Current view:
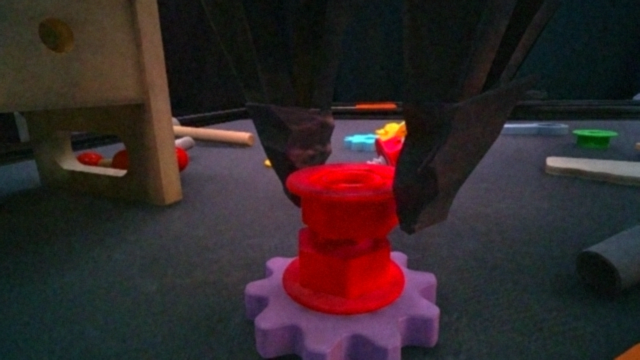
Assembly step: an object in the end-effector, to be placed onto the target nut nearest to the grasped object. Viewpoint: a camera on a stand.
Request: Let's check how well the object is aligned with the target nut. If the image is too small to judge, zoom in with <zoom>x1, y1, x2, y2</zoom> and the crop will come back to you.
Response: <zoom>250, 130, 460, 340</zoom>
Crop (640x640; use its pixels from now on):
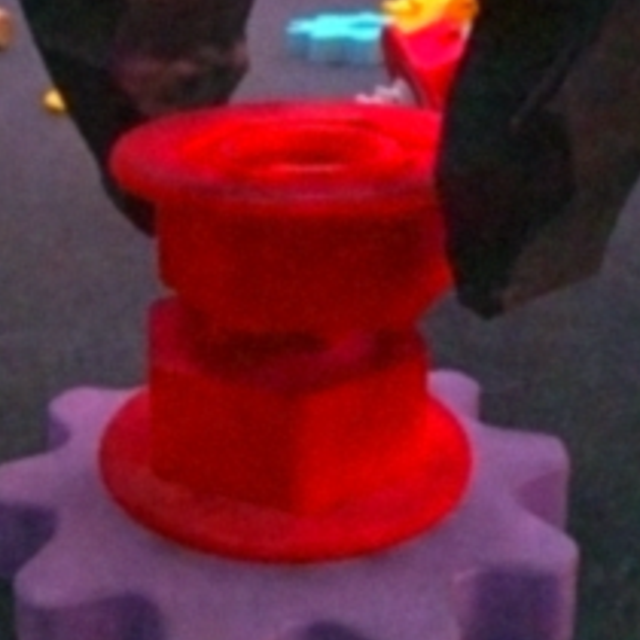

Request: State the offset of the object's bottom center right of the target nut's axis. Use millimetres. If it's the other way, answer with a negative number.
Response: 2

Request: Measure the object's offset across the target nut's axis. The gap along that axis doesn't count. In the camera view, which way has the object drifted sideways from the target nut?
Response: To the right

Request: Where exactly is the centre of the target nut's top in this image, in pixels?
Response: [283, 324]

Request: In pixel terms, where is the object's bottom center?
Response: [308, 276]

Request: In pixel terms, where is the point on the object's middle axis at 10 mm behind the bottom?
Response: [308, 170]

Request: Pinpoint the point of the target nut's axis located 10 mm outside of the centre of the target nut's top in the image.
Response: [282, 220]

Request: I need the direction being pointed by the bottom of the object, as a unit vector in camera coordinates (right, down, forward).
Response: [0.02, 0.97, 0.25]

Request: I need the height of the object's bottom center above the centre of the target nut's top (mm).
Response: 4

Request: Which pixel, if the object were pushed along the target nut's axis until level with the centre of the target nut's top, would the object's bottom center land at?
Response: [308, 321]
